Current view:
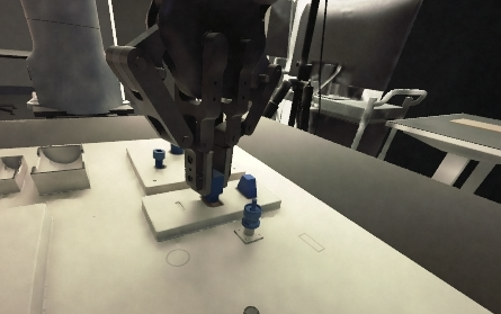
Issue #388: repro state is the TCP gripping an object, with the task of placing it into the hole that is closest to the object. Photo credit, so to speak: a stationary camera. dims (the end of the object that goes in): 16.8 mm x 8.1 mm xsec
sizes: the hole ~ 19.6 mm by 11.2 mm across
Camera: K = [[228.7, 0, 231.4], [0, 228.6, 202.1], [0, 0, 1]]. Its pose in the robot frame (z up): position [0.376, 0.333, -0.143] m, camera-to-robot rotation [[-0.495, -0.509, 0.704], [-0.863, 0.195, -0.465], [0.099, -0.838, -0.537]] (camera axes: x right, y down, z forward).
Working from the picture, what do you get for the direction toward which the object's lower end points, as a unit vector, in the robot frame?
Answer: [-0.02, 0.00, -1.00]
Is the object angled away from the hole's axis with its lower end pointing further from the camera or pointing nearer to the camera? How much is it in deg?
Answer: Nearer, 1°
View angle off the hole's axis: 58°
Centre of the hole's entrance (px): (211, 199)
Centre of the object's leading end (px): (209, 198)
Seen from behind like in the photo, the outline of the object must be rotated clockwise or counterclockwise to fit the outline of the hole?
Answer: clockwise
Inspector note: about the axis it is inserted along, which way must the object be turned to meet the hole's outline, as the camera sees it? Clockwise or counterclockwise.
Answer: clockwise
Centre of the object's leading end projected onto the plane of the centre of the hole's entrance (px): (209, 199)
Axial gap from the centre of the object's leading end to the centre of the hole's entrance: 0.7 mm
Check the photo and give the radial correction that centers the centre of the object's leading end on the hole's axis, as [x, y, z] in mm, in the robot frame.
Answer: [-1.7, -0.8, 0.0]
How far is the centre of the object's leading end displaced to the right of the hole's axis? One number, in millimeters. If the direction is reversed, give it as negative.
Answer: -1.5
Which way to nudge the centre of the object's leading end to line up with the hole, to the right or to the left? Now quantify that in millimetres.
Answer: Right, 1.5 mm
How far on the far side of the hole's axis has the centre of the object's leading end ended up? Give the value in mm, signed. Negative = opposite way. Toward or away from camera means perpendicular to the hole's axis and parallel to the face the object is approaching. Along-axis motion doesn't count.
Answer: 1.1
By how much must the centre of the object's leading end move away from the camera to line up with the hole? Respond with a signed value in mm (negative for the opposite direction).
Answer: -1.1
